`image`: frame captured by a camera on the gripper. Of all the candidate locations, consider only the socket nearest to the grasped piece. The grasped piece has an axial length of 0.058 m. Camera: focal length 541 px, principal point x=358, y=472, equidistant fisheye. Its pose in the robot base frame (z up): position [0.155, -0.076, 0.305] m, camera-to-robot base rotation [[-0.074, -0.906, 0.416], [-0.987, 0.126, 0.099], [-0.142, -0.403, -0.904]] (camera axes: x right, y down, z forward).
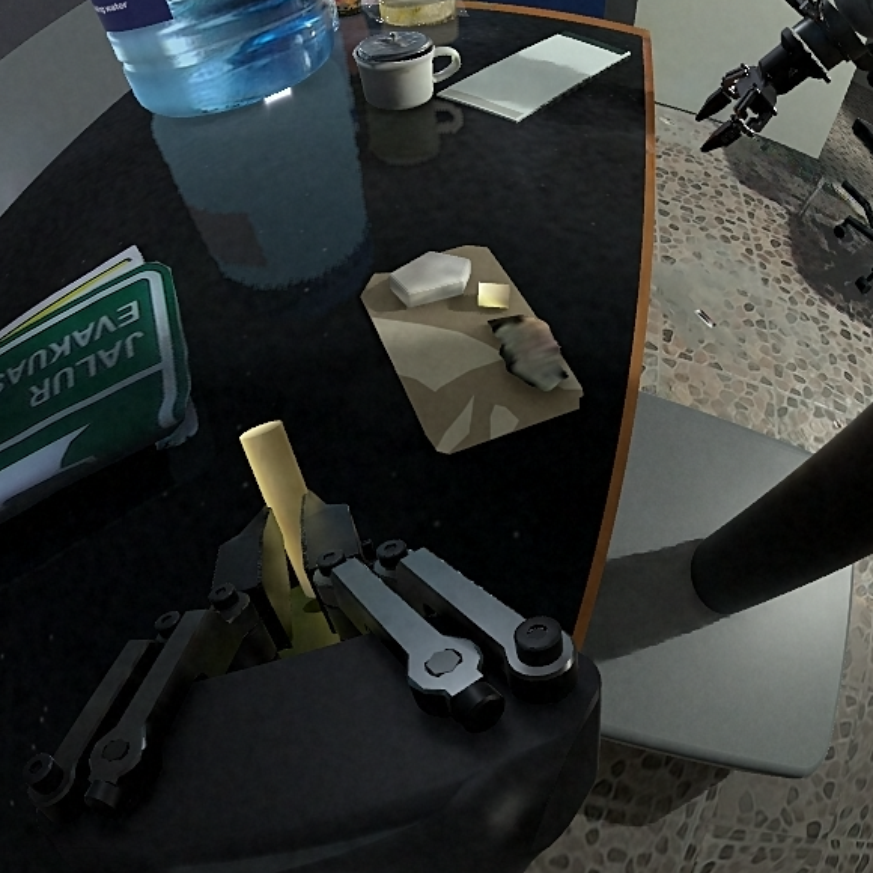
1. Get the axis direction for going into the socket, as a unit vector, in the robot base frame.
[-0.83, -0.19, -0.52]
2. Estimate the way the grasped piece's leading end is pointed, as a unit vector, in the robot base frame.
[-0.70, -0.16, -0.70]
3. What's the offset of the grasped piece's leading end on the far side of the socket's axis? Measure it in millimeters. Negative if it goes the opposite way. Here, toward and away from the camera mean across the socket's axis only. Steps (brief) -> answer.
Leading end at x=322, y=585, socket at x=328, y=600
Gap along the axis ≈ 6.8 mm
Pushed straight in, it lands at x=329, y=603
Its miss has a component of 2.9 px toward the camera
Scale that way ≈ 0.88 px/mm
Offset = 2.9 / 0.88 = 3.3 mm
Answer: -3.3
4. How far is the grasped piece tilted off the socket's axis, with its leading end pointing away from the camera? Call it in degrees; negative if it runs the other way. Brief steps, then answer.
If it were straight, the grasped piece would be seen about 74° from end-on
It's seen about 61° from end-on
Its back end leans 74 - 61 = 13° toward the camera, so its leading end points away from the camera
Answer: 13
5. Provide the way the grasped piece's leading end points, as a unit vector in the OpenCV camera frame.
[0.31, 0.89, 0.33]
